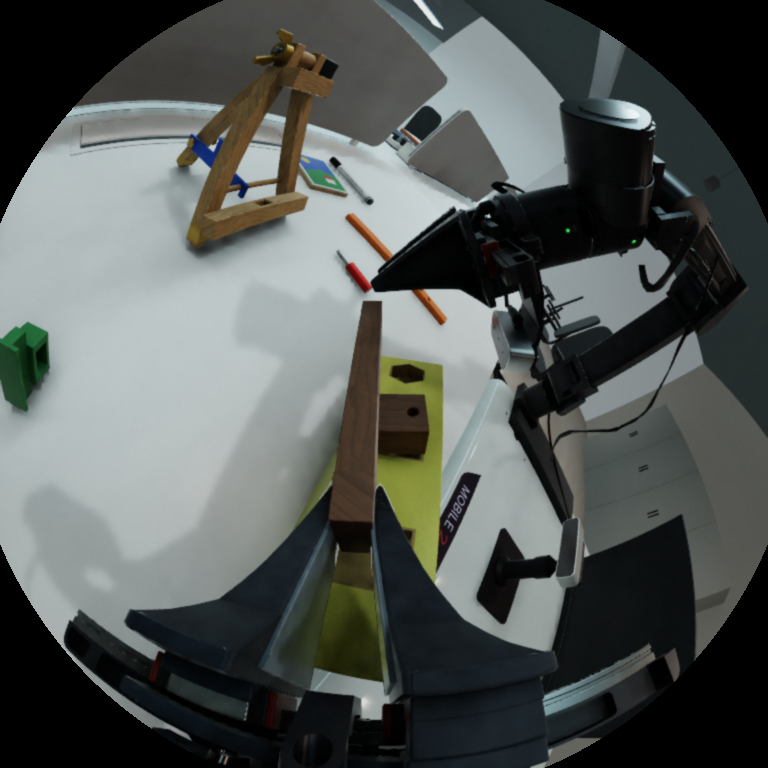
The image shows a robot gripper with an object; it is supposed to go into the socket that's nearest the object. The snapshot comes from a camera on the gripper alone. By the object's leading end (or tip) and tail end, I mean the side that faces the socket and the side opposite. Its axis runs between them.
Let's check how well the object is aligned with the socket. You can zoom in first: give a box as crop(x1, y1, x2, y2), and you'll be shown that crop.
crop(290, 310, 500, 520)
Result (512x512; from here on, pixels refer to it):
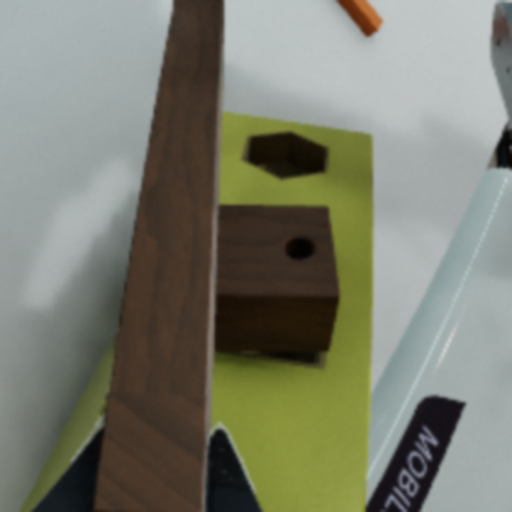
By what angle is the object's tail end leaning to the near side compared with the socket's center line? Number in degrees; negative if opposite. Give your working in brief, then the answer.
If it were straight, the object would be seen about 47° from end-on
It's seen about 40° from end-on
Its tail end leans 47 - 40 = 7° to the near side, so its leading end points to the far side
=> 7
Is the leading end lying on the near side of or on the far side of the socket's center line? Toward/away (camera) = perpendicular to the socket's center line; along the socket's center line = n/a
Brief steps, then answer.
Leading end at (258,304), socket at (254,308)
Gap along the axis ≈ 5.8 mm
Pushed straight in, it lands at (256,321)
Its miss has a component of 12.9 px to the near side
Scale that way ≈ 2.78 px/mm
Offset = 12.9 / 2.78 = 4.6 mm
=> near side
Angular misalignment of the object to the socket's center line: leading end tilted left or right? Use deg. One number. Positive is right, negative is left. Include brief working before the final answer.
Leading end at (258,304)
50 mm back along its center line: (268,137)
If it were straight, that would be at (282,121)
The difference has a component of 11.7 px left
At about 5.12 px/mm, that's 11.7 / 5.12 = 2.3 mm
Its tail end leans asin(2.3 / 50) = 3° that way, so its leading end points right
=> 3
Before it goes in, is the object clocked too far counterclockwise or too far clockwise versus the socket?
counterclockwise
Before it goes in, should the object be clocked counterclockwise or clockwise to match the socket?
clockwise
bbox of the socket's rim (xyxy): [172, 258, 327, 364]
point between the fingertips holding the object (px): (164,458)
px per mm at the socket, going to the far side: 2.7
